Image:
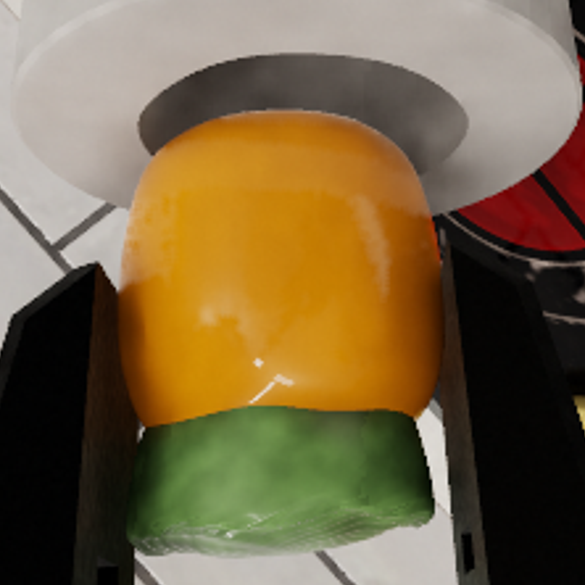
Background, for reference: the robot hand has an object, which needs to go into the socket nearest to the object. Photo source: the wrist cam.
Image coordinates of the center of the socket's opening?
(306, 136)
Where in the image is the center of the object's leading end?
(283, 153)
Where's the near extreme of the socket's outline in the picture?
(307, 51)
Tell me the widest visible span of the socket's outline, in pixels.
330
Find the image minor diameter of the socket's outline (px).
146
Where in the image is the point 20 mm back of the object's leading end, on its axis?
(284, 304)
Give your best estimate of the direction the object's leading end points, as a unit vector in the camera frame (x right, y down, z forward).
[-0.06, -0.91, 0.41]
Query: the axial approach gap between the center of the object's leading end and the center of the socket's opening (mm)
0.4
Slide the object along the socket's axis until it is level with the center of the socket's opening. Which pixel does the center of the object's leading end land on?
(283, 150)
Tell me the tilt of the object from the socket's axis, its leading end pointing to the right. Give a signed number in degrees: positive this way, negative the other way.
+0.2
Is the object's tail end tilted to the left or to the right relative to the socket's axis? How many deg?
0.2° left
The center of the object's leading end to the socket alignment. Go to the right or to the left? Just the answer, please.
Right
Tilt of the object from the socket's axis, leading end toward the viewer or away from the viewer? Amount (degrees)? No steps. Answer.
1.6° toward
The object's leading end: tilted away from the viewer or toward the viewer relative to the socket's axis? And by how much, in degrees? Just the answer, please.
1.6° toward
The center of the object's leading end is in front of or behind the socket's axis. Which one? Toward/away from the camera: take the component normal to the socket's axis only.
Behind
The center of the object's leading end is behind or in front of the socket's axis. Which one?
Behind
